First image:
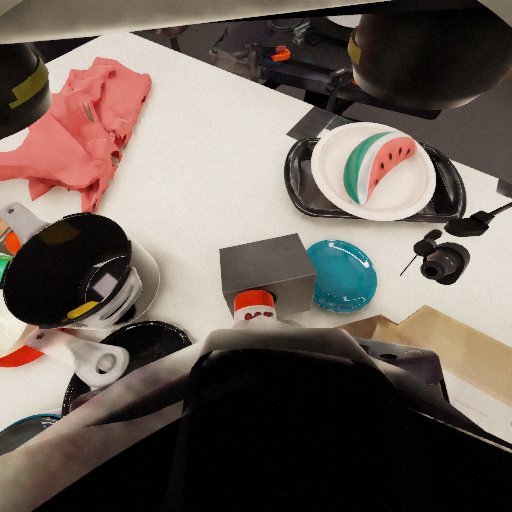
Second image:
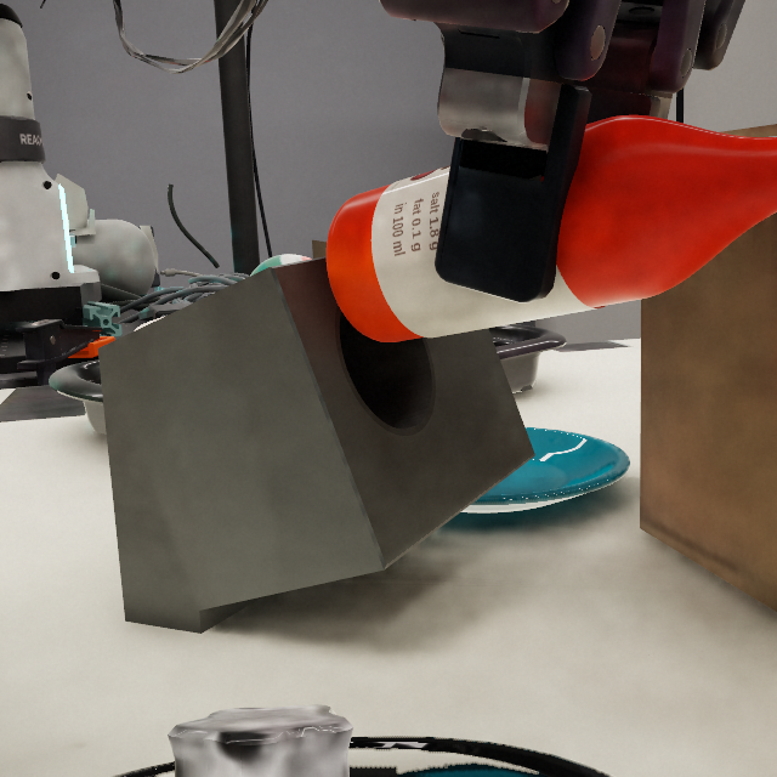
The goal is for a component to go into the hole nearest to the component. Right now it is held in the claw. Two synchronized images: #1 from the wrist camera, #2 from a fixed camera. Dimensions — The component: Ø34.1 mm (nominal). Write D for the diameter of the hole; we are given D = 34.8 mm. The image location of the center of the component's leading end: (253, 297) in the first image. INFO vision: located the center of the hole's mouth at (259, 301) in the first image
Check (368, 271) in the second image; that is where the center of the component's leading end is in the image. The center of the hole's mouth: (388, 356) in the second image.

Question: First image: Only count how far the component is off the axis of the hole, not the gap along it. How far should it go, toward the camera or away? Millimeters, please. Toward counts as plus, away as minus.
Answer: -19 mm
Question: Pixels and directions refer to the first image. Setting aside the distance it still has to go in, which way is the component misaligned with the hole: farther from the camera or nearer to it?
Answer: Nearer
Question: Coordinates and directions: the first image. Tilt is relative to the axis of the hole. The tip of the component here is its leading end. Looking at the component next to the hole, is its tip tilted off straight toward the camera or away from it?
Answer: Its tip is tilted off toward the camera.
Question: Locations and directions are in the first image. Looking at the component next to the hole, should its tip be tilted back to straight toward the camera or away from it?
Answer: Its tip should be tilted back away from the camera.
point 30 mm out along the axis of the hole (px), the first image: (265, 331)
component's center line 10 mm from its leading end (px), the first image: (254, 308)
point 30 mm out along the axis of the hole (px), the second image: (499, 314)
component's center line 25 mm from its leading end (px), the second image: (462, 249)
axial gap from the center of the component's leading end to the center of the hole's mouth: 0.6 cm
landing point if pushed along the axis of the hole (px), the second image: (349, 280)
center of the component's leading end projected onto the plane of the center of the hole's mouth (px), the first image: (252, 291)
